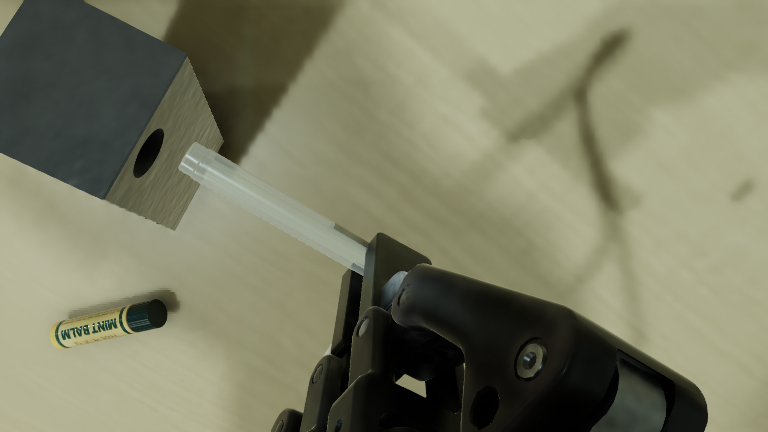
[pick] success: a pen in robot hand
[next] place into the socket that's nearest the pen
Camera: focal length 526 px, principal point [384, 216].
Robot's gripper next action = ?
Swing the pen's tail end 5° toward the top of the picture and 9° nearer to the camera, pivoting on its leading end. Shift the pen 4.2 mm toward the bottom of the picture and 2.6 mm further from the camera. Then guide it straight in.
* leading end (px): [186, 155]
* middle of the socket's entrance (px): [149, 153]
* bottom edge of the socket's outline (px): [136, 178]
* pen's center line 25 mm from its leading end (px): [262, 199]
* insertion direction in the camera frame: [-0.89, -0.44, -0.12]
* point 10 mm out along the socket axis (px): [181, 168]
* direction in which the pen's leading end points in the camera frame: [-0.82, -0.50, -0.26]
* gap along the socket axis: 10.4 mm
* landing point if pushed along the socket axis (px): [153, 139]
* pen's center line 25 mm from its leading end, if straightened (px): [265, 193]
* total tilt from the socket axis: 10°
